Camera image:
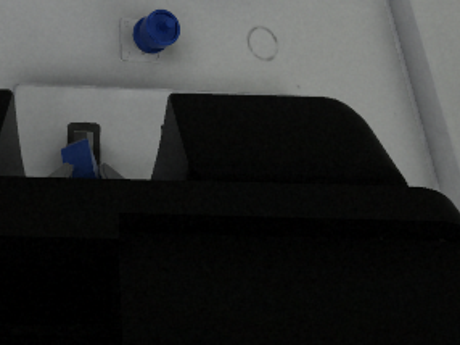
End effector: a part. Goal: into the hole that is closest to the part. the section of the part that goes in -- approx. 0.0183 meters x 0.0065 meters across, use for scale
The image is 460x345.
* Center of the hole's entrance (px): (83, 160)
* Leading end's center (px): (85, 167)
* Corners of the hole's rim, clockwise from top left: (73, 129), (94, 130), (93, 192), (72, 192)
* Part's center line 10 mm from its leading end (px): (85, 176)
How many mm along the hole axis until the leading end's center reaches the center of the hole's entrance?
Can't tell exactly from nearly end-on: roughly 0 to 6 mm. A side view would help.
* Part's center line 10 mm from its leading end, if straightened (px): (92, 168)
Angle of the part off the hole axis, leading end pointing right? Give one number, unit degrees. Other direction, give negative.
13
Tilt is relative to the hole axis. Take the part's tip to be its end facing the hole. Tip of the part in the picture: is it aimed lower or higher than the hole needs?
higher
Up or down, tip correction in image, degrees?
Down 14°
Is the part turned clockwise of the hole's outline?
No.
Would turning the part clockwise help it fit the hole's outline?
Yes.
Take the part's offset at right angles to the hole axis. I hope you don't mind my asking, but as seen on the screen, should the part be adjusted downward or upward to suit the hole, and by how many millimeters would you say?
Upward, 2.2 mm
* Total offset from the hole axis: 2.2 mm
